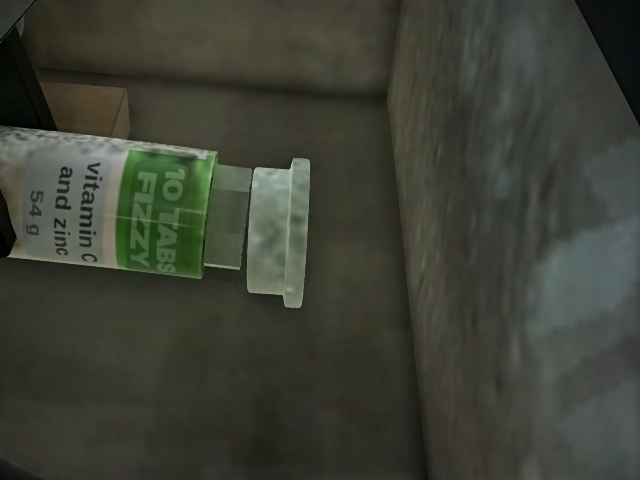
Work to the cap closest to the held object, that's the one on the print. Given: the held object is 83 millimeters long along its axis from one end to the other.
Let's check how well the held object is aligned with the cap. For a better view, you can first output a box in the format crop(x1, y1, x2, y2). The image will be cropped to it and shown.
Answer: crop(0, 30, 340, 370)
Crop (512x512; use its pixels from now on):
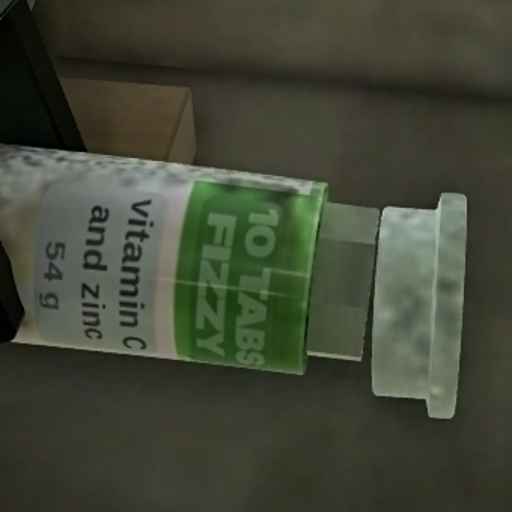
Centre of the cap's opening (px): [380, 301]
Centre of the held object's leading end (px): [370, 286]
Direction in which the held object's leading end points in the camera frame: [0.99, 0.12, 0.10]
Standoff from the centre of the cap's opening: 1.5 mm
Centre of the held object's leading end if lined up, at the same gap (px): [370, 300]
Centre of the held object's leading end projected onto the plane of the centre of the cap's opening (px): [380, 287]
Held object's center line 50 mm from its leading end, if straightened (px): [35, 269]
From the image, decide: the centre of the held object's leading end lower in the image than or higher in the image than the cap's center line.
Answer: Higher
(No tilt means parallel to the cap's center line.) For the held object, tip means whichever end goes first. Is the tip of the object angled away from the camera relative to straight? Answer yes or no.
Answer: yes
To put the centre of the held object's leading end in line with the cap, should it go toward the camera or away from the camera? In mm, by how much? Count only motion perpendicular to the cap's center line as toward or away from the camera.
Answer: Unclear from this view: somewhere between 3.0 mm toward and 15.0 mm away. I'd look again from closer, or from another side.
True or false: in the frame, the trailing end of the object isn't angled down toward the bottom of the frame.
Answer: True
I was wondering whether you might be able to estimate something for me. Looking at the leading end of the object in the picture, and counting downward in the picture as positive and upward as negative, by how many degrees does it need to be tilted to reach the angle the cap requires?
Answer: -4°
